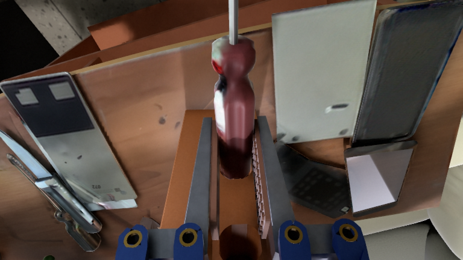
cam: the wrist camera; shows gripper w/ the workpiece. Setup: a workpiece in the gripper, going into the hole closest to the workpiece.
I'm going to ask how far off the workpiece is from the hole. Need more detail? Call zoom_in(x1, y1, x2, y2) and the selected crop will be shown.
zoom_in(120, 30, 350, 260)
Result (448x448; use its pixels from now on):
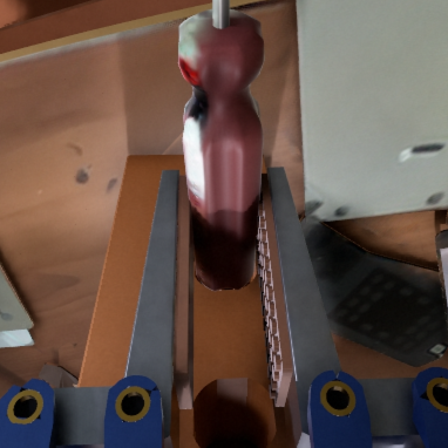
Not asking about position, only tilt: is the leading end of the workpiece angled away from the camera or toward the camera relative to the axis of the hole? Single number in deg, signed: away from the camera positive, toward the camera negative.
12
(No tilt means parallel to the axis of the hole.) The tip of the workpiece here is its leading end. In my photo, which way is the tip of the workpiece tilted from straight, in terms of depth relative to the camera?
Away from the camera
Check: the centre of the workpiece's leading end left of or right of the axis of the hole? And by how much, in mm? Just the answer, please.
Left, 0.2 mm
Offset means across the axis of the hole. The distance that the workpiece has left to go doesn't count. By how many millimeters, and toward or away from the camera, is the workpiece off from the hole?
12.2 mm toward the camera.
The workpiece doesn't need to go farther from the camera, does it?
Yes, it does.
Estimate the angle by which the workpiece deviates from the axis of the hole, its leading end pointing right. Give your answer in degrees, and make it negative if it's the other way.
1
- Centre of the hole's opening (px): (225, 265)
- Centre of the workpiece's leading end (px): (225, 267)
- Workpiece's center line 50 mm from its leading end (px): (224, 150)
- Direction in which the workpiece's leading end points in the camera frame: [0.02, 0.66, 0.75]
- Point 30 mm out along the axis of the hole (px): (226, 196)
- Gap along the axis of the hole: 11.4 mm
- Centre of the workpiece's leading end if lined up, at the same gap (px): (226, 241)
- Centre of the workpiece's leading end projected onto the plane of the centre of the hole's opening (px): (225, 292)
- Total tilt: 12°
